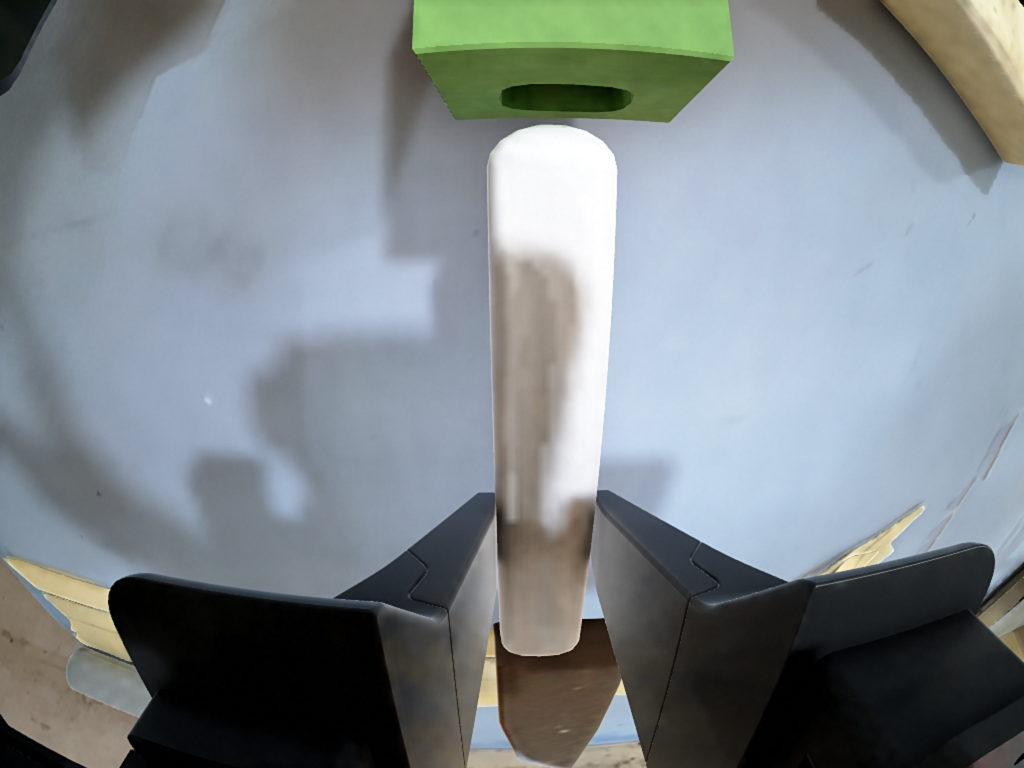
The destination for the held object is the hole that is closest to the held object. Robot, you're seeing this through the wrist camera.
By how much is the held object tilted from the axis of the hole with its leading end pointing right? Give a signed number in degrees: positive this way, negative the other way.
1
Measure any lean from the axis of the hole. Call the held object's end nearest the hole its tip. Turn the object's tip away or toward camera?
away
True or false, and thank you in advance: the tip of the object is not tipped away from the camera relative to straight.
True
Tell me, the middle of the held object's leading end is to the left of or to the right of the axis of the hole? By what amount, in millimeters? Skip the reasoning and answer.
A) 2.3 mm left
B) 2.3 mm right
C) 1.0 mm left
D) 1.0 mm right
A
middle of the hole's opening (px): (566, 98)
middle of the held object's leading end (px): (551, 125)
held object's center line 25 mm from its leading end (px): (550, 280)
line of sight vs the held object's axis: 86°
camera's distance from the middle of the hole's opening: 8.4 cm
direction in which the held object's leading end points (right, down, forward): [-0.01, -0.91, -0.42]
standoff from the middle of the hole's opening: 4.6 mm
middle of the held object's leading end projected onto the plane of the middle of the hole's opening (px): (551, 97)
